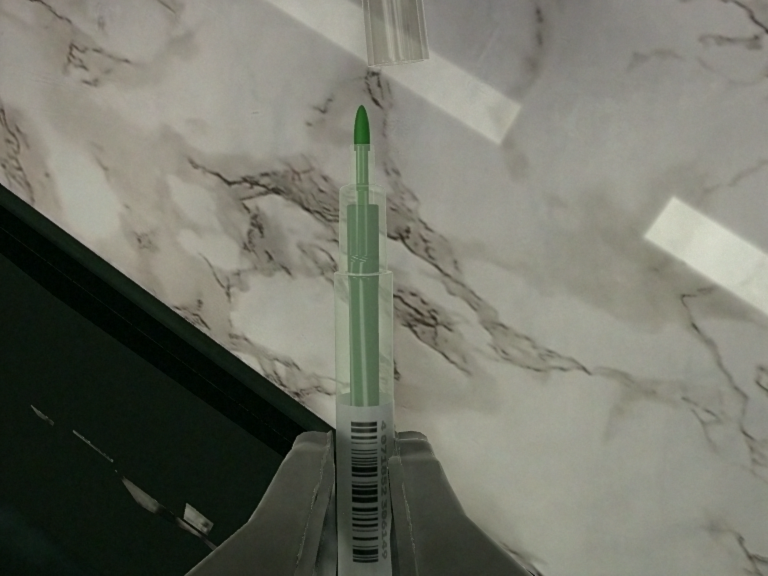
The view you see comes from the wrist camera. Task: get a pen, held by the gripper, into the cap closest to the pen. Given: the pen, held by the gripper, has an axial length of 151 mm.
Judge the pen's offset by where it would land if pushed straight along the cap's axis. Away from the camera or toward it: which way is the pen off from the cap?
toward

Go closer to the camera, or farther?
Farther.

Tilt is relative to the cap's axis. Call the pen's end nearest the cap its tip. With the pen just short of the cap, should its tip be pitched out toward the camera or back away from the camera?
Out toward the camera

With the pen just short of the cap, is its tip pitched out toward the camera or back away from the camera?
Back away from the camera

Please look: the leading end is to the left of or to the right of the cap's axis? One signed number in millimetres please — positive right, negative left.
-6.8

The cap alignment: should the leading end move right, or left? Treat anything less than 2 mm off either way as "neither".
Right
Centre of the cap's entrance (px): [398, 63]
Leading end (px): [361, 104]
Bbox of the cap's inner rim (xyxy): [373, 59, 423, 66]
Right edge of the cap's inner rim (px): [424, 60]
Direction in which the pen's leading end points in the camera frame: [-0.01, -0.99, -0.14]
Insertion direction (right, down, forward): [-0.11, -0.97, -0.20]
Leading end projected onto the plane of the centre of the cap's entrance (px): [356, 65]
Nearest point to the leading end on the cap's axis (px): [402, 100]
